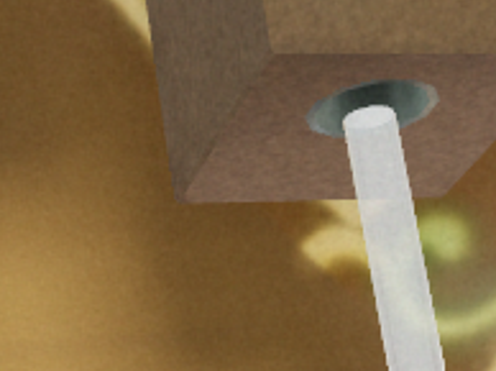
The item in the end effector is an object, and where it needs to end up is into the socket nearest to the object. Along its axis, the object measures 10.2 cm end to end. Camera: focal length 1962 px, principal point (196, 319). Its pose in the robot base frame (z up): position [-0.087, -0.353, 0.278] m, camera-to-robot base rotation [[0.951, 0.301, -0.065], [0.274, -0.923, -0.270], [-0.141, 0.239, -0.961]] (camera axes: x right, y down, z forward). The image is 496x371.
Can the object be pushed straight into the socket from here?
Not yet. Shift the object 4.7 mm away from the camera. Then push it straight in.
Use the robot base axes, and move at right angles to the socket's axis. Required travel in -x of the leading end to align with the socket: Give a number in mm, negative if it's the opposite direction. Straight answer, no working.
-1.2
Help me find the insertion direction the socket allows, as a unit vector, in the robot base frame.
[-0.43, 0.74, -0.51]
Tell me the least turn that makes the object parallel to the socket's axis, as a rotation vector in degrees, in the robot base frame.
[0, 0, 0]
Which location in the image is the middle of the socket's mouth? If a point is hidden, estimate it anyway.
(372, 108)
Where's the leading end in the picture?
(369, 117)
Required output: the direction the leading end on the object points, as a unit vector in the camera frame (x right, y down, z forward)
[-0.14, -0.94, 0.31]
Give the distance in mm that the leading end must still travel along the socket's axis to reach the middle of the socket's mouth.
2.9 mm
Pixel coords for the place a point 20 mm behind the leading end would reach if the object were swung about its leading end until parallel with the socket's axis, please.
(407, 325)
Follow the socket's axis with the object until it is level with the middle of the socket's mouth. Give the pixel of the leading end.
(364, 89)
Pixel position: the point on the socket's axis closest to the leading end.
(377, 136)
